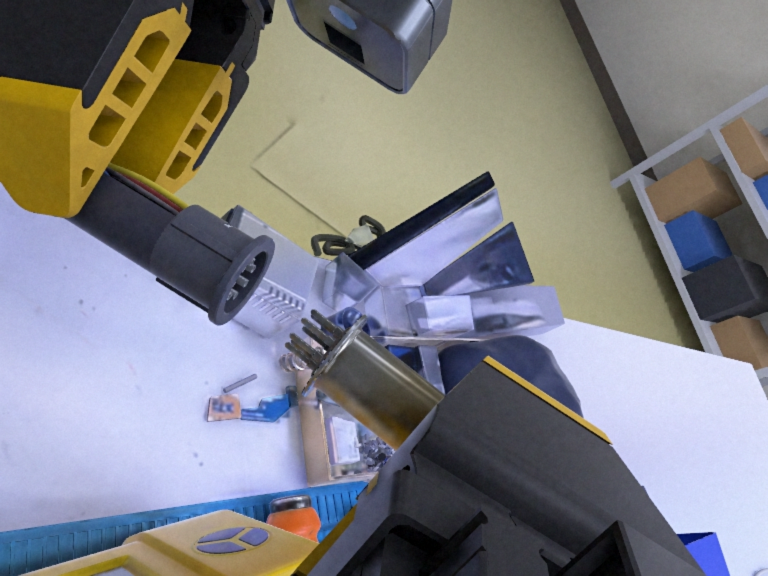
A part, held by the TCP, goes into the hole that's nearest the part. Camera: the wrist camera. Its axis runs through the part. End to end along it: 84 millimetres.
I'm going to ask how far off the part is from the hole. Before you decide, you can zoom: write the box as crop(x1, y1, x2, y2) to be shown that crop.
crop(130, 190, 460, 520)
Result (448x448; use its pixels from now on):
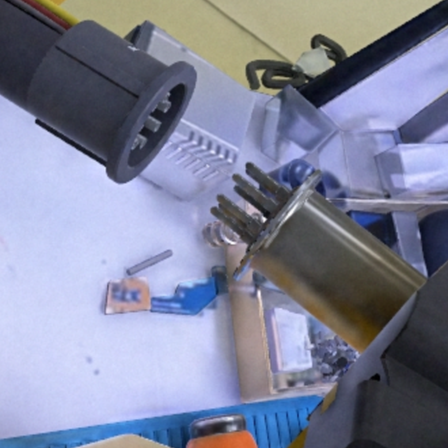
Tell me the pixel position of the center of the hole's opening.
(158, 125)
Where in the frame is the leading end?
(229, 185)
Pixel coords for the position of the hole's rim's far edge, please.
(167, 132)
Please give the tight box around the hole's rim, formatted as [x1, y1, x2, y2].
[128, 84, 186, 167]
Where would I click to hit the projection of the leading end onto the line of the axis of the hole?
(237, 175)
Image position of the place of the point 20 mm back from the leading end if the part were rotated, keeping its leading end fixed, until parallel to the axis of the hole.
(309, 235)
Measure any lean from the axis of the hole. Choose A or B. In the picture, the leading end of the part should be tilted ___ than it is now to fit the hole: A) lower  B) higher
A
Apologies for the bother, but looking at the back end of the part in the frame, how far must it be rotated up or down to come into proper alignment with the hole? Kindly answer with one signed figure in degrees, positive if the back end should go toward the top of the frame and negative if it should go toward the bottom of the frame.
+6°
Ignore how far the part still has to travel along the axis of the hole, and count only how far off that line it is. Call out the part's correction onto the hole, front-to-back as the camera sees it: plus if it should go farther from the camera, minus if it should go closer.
+1.8 mm
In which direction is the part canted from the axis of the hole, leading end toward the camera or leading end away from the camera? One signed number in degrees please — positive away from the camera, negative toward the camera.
1
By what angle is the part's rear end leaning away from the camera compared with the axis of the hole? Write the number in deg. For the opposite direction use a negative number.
-1
